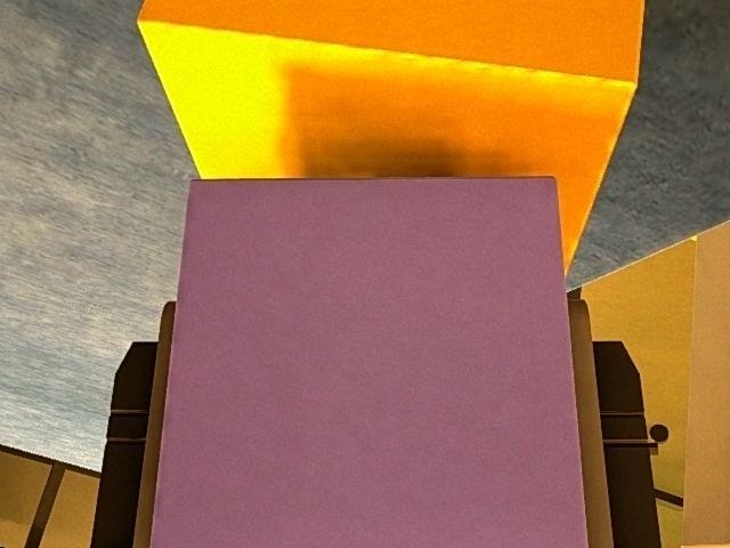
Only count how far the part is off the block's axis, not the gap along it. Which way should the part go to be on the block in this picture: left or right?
left
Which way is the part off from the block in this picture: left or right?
right
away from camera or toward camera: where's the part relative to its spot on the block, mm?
toward camera, 3 mm
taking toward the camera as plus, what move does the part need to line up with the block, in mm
-3 mm
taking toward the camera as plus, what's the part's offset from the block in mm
+3 mm
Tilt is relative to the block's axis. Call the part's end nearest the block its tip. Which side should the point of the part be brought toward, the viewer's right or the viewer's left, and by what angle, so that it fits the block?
The viewer's right, 11°
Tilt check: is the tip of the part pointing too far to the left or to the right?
left
